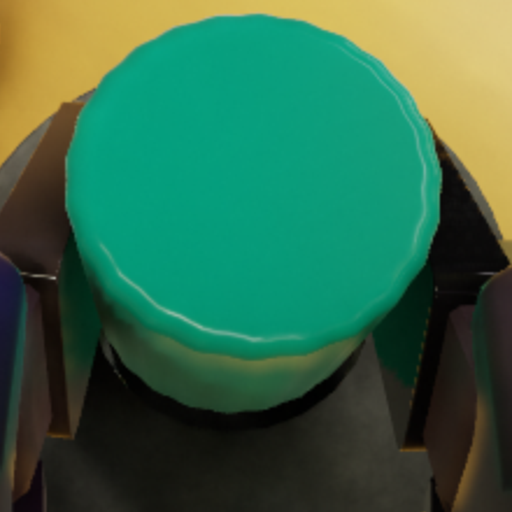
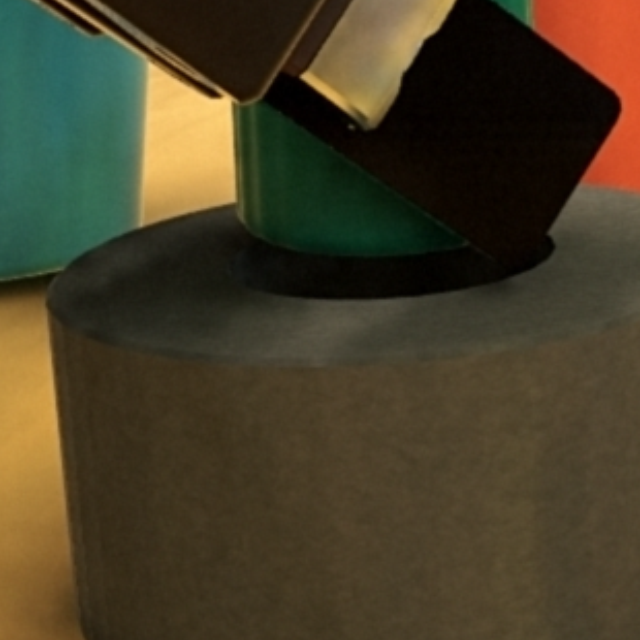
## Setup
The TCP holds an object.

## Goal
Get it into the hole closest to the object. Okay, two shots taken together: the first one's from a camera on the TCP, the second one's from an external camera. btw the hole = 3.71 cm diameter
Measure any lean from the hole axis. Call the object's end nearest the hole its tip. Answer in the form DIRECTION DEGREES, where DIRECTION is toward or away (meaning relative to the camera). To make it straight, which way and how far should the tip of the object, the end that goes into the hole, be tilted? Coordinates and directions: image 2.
toward 3.2
